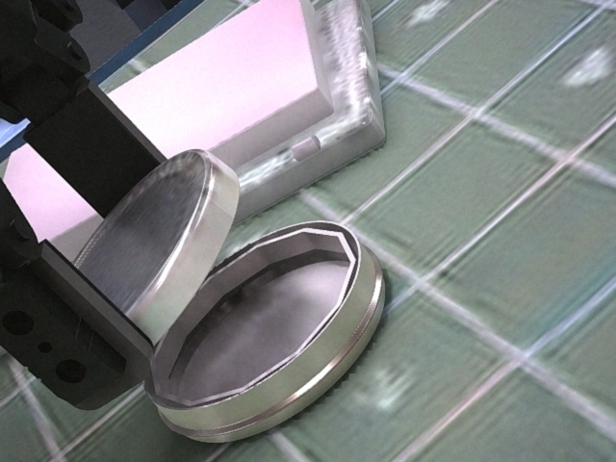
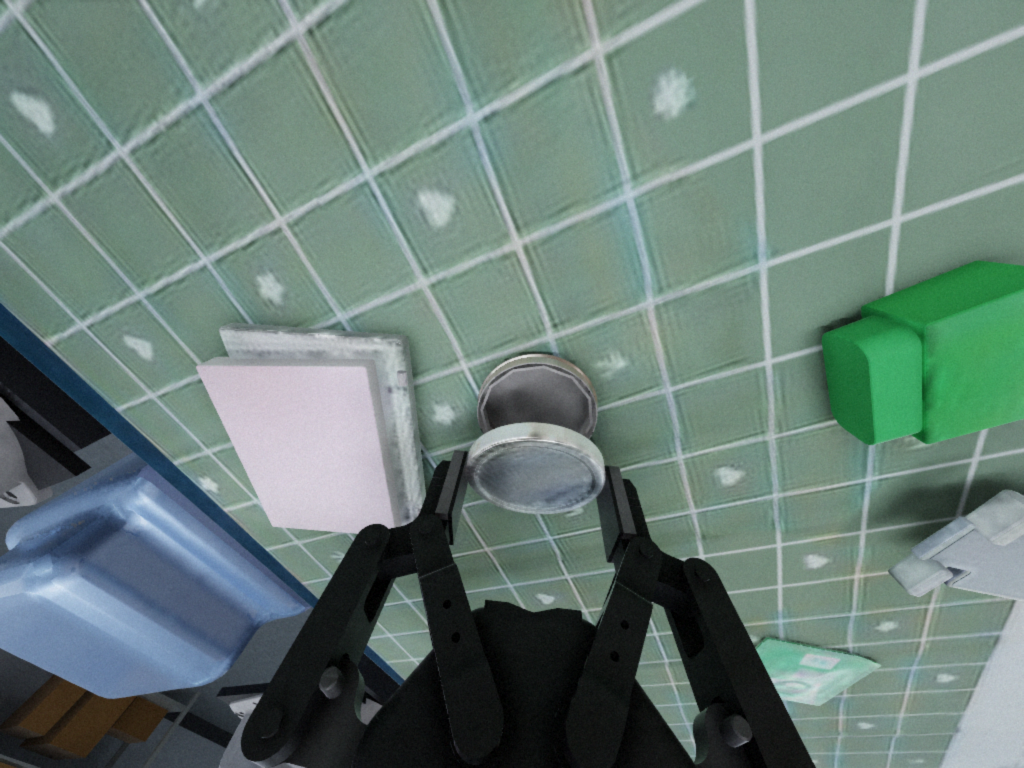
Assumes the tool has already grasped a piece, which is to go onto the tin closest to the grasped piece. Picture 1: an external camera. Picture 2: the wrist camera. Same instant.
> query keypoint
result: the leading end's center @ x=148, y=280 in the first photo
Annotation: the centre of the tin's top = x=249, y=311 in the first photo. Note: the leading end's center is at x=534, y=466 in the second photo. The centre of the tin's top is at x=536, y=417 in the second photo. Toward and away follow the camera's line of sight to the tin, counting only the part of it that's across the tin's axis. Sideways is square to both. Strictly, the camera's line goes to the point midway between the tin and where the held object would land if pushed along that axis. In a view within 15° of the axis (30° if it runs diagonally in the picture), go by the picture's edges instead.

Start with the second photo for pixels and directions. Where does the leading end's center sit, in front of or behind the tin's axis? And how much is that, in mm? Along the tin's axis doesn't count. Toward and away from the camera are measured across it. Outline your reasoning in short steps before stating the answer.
The second photo: leading end at x=534, y=466, tin at x=536, y=417
The first photo: leading end at x=148, y=280, tin at x=249, y=311
Let g be the gap along the axis, d the offset away from the second photo's camera, and s the offset to the right in the second photo
s ≈ 0.0 mm
In the second photo it looks 24.2 mm out along the axis: 0.55 g + 0.83 d = 24.2
In the first photo it looks 20.9 mm out along the axis: 0.88 g + 0.15 d - 0.44 s = 20.9
Solving: g = 21.2 mm, d = 15.1 mm
=> behind, 15.1 mm
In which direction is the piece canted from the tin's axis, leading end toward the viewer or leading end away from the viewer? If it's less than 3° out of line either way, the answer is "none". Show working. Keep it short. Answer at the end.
Leading end at x=534, y=466
10 mm back along its center line: x=534, y=484
If it were straight, that would be at x=534, y=480
The difference has a component of 4.0 px away from the viewer
At about 1.57 px/mm, that's 4.0 / 1.57 = 2.5 mm
Its back end leans asin(2.5 / 10) = 14° that way, so its leading end points toward the viewer
=> toward
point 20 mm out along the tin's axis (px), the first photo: x=202, y=252
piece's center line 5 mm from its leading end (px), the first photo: x=132, y=268
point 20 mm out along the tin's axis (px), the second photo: x=535, y=440
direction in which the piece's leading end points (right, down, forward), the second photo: [0.08, -0.68, 0.73]
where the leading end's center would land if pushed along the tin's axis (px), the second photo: x=535, y=440
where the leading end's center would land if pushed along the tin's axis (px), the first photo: x=197, y=340
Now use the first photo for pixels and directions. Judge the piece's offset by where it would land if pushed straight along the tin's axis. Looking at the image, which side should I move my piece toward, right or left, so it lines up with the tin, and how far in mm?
Right, 14.2 mm
